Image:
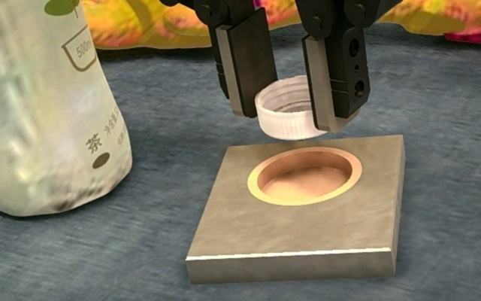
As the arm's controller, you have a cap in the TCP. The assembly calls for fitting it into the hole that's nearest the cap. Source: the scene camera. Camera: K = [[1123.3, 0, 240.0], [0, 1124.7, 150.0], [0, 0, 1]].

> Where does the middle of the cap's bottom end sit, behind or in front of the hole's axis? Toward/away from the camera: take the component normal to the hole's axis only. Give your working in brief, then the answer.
Bottom at [302, 121], hole at [304, 174]
Gap along the axis ≈ 18.1 mm
Pushed straight in, it lands at [309, 162]
Its miss has a component of 11.1 px away from the viewer
Scale that way ≈ 1.27 px/mm
Offset = 11.1 / 1.27 = 8.7 mm
=> Behind
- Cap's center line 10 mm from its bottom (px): [298, 97]
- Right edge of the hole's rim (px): [352, 167]
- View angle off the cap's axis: 64°
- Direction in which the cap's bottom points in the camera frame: [0.16, 0.87, 0.46]
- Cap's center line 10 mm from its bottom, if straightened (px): [298, 97]
